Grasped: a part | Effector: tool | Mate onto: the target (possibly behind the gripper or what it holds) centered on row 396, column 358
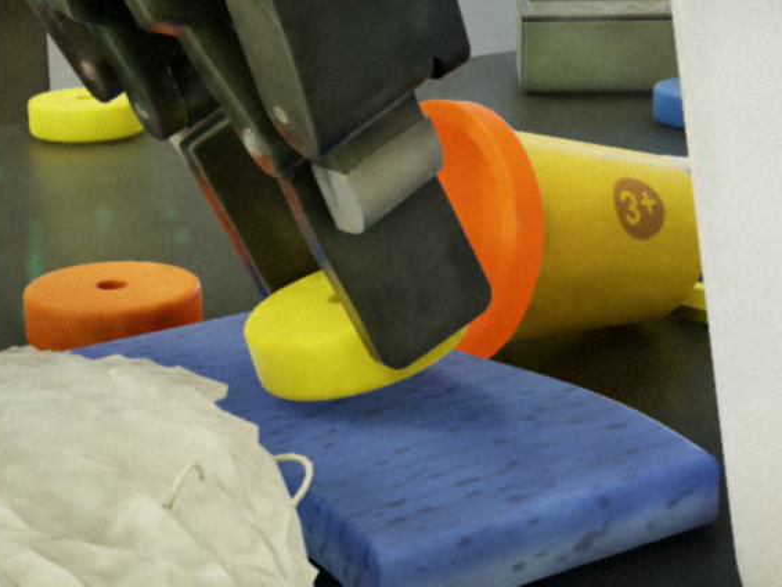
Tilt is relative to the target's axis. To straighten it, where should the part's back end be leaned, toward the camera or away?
It should be leaned away from the camera.
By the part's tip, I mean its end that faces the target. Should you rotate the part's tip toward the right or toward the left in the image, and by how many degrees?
Toward the left, 16°
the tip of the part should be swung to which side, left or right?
left
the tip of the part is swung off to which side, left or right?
right
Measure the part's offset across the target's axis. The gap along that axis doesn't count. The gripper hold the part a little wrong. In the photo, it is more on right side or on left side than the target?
Right side
